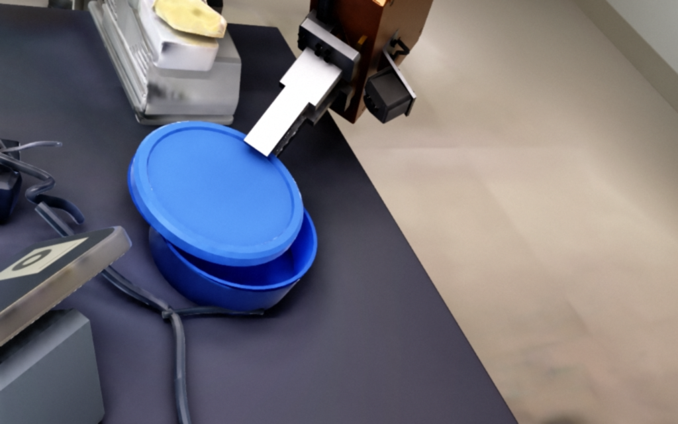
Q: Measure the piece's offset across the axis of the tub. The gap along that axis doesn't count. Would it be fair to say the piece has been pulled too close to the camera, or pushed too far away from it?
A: pushed
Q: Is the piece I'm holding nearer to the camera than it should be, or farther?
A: It's farther than it should be.
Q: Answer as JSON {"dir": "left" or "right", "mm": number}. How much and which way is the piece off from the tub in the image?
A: {"dir": "left", "mm": 15}
